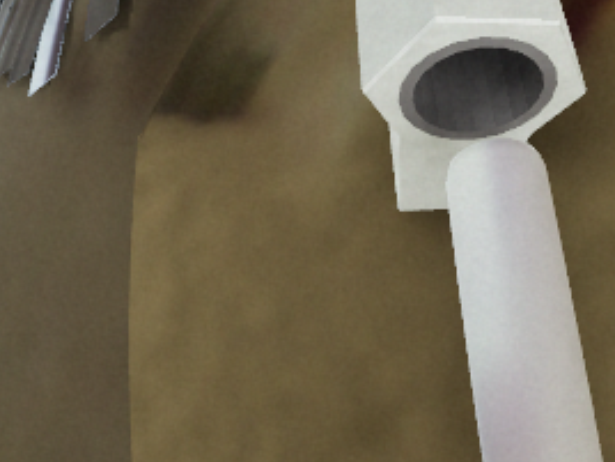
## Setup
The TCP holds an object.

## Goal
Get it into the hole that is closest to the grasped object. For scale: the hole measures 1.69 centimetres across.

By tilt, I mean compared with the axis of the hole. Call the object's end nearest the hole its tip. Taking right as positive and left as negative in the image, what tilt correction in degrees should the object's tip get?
-1.6°

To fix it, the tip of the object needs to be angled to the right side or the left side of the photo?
It needs to be angled to the left side.

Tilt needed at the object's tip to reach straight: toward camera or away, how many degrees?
Toward, 2.3°

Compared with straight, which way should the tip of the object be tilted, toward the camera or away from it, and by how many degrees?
Toward the camera, 2.3°
